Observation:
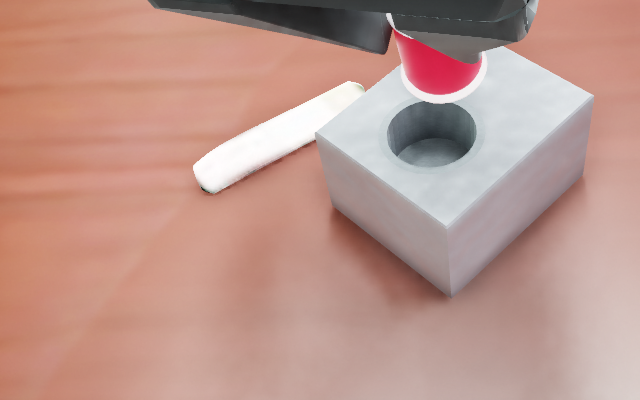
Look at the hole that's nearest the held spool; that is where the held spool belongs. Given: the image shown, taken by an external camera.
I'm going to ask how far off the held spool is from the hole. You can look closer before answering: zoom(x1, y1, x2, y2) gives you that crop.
zoom(320, 0, 570, 250)
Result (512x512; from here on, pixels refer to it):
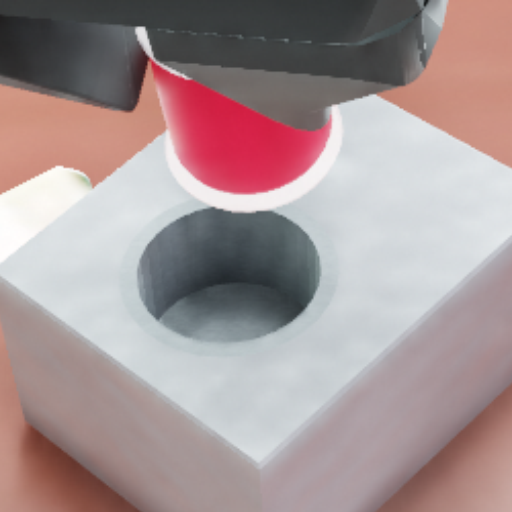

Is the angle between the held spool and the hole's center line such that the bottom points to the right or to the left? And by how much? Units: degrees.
right, 4°

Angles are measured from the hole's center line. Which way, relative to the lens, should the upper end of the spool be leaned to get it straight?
Away from the lens

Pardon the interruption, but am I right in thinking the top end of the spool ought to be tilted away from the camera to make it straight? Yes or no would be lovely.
Yes

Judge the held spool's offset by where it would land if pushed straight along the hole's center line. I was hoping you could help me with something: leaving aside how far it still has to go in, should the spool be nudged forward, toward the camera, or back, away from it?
forward

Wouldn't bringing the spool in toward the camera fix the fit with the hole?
Yes

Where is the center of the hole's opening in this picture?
[227, 271]

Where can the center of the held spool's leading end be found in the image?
[253, 140]

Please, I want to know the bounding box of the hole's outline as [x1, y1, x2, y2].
[136, 204, 321, 343]

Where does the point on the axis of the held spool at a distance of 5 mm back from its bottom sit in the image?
[249, 116]

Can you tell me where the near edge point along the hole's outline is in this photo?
[232, 343]

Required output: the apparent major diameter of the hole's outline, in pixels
185 px

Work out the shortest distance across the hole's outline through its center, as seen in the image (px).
137 px

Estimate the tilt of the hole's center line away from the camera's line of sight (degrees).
41°

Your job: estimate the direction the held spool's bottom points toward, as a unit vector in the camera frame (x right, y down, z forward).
[0.23, 0.46, 0.85]

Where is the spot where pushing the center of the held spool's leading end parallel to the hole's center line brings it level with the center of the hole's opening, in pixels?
[259, 236]

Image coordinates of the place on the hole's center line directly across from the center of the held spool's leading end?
[220, 176]
